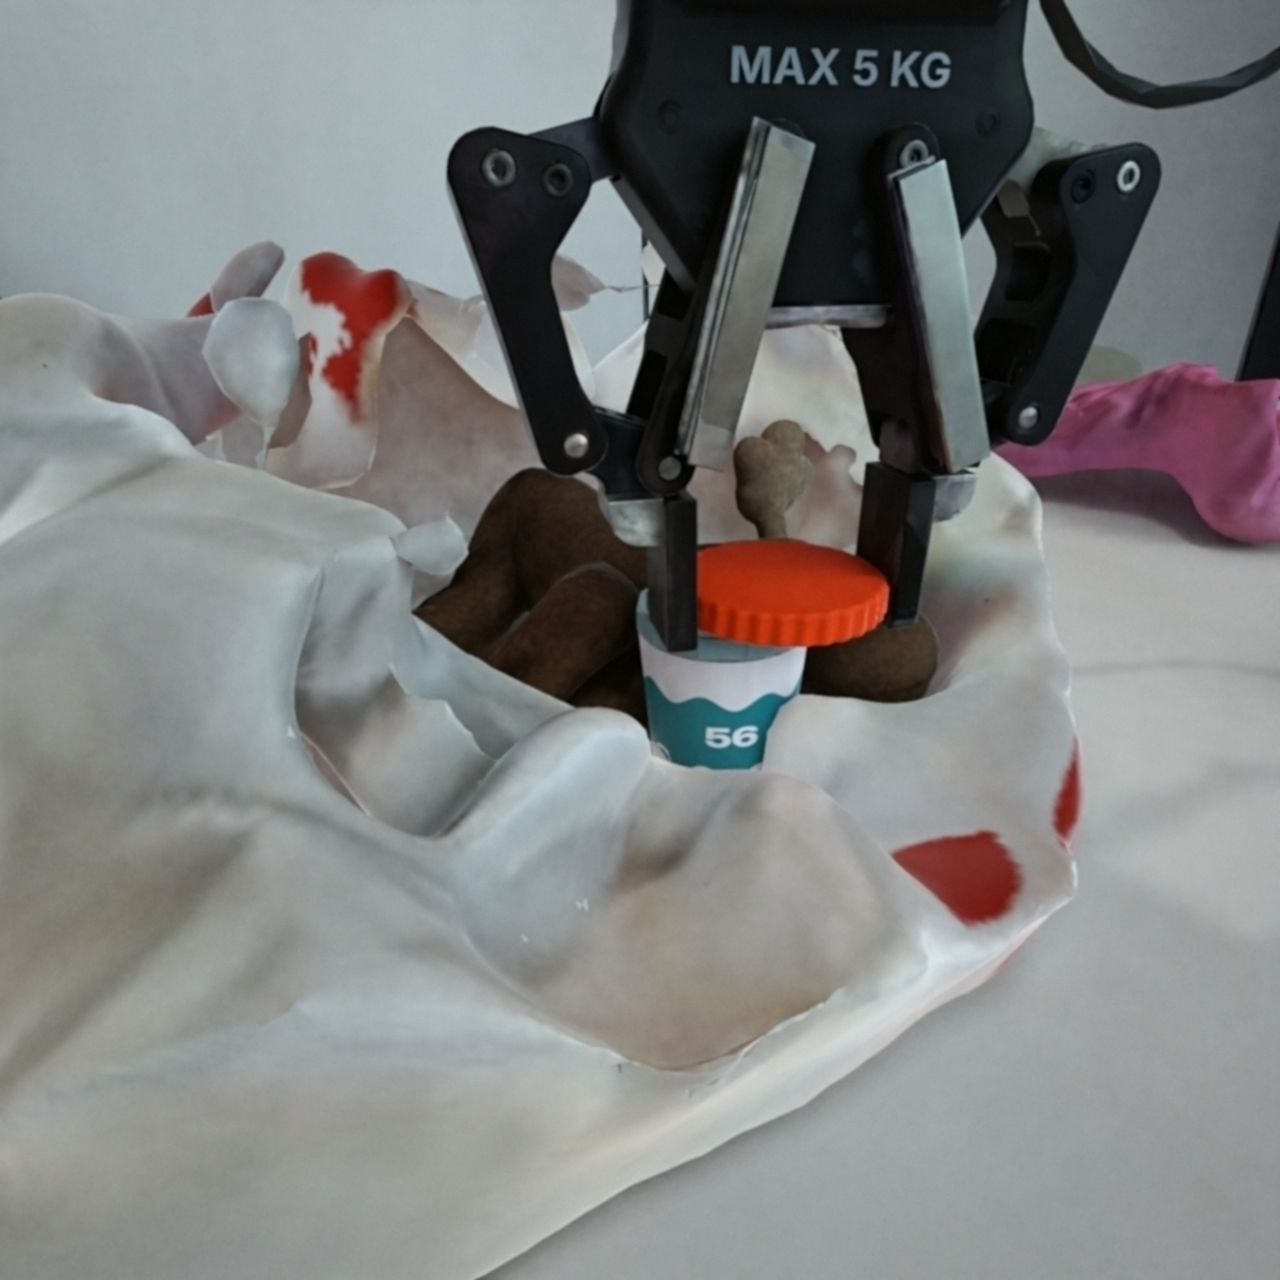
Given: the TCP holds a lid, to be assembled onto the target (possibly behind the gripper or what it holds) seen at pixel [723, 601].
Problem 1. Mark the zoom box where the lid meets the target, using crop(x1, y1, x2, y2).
crop(560, 380, 1040, 860)
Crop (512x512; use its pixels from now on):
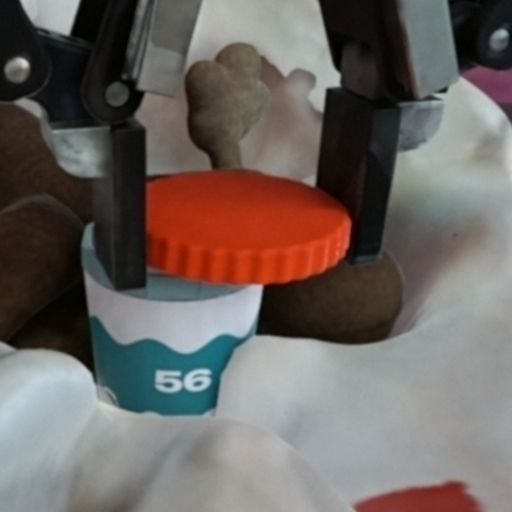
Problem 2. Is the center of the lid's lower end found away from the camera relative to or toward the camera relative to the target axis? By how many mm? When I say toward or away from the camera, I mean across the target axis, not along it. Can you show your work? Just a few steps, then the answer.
Bottom at (231, 237), target at (173, 236)
Gap along the axis ≈ 4.2 mm
Pushed straight on, it lands at (230, 254)
Its miss has a component of 16.0 px toward the camera
Scale that way ≈ 1.71 px/mm
Offset = 16.0 / 1.71 = 9.4 mm
Answer: toward, 9.4 mm
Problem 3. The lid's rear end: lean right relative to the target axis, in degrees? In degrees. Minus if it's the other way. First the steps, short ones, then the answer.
Bottom at (231, 237)
10 mm back along its center line: (233, 197)
If it were straight, that would be at (233, 197)
The difference has a component of 0.4 px right
At about 4.46 px/mm, that's 0.4 / 4.46 = 0.1 mm
Its rear end leans asin(0.1 / 10) = 1° that way, so its bottom points left
Answer: 1
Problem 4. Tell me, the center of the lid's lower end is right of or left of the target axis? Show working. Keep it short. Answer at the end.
Bottom at (231, 237), target at (173, 236)
Gap along the axis ≈ 4.2 mm
Pushed straight on, it lands at (230, 254)
Its miss has a component of 56.8 px right
Scale that way ≈ 4.2 px/mm
Offset = 56.8 / 4.2 = 13.5 mm
Answer: right
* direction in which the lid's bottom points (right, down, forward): [0.02, 0.90, 0.43]
